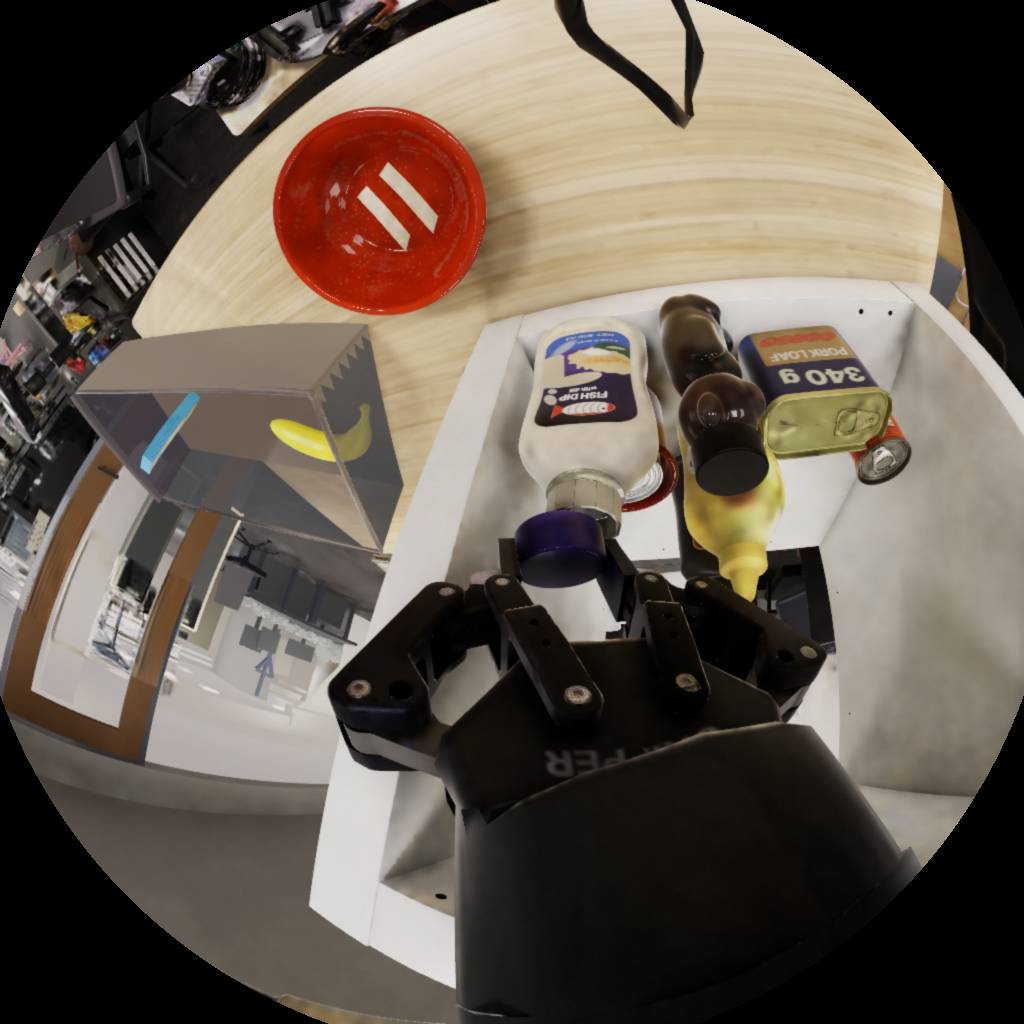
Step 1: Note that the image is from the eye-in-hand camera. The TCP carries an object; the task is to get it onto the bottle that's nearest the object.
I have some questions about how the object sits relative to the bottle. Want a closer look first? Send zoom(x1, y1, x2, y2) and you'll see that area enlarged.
zoom(440, 430, 670, 660)
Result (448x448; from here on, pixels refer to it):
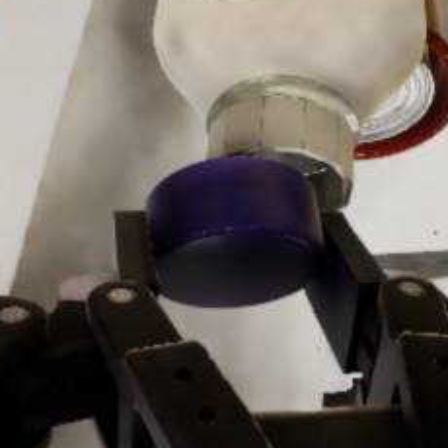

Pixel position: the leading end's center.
(228, 205)

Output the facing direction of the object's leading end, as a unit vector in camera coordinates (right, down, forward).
[-0.03, -0.83, 0.56]

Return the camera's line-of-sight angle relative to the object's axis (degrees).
60

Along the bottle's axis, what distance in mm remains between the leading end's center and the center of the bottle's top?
7 mm

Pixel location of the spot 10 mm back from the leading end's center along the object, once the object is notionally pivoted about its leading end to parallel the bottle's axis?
(224, 244)

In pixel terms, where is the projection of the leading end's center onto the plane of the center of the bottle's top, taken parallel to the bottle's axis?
(231, 179)

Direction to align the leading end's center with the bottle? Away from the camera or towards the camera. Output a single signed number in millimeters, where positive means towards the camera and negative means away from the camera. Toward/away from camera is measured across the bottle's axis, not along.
-3

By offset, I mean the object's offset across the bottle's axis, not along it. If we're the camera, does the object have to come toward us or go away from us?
away from us

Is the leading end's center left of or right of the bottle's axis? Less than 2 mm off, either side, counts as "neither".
Left

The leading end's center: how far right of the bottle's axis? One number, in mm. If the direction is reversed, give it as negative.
-11

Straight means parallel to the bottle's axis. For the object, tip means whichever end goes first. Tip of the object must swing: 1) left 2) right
2

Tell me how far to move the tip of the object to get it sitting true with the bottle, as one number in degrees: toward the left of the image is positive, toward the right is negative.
-11°
